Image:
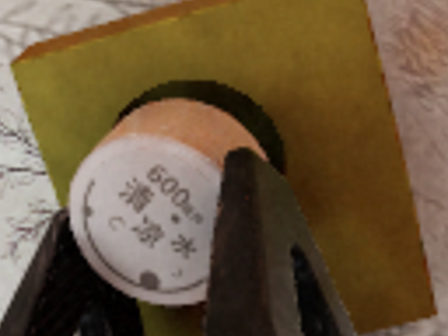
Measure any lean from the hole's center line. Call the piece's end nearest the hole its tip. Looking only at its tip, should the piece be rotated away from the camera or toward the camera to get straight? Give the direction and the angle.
Away from the camera, 4.4°
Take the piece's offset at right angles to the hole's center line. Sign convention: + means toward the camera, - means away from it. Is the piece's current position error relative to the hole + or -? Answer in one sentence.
The error is -.
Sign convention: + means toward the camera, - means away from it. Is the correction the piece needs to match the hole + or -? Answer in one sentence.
The correction is +.
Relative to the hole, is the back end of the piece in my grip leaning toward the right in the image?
No
